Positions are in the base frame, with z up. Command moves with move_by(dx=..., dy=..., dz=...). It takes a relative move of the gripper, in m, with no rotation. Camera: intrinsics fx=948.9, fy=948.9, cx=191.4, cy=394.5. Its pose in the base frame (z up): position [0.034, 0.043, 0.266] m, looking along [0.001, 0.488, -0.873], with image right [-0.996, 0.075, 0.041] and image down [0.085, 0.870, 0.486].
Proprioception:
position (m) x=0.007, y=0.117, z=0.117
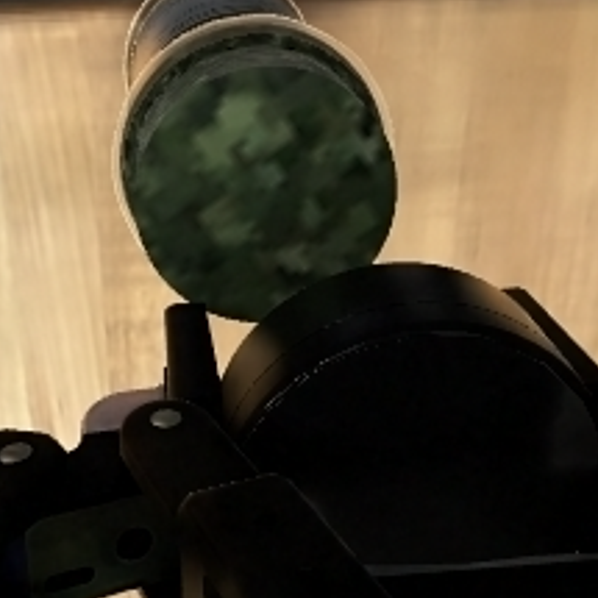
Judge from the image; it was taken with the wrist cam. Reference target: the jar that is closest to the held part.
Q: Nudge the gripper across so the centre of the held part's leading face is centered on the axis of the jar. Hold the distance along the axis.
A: move_by(dx=0.013, dy=-0.025, dz=0.000)
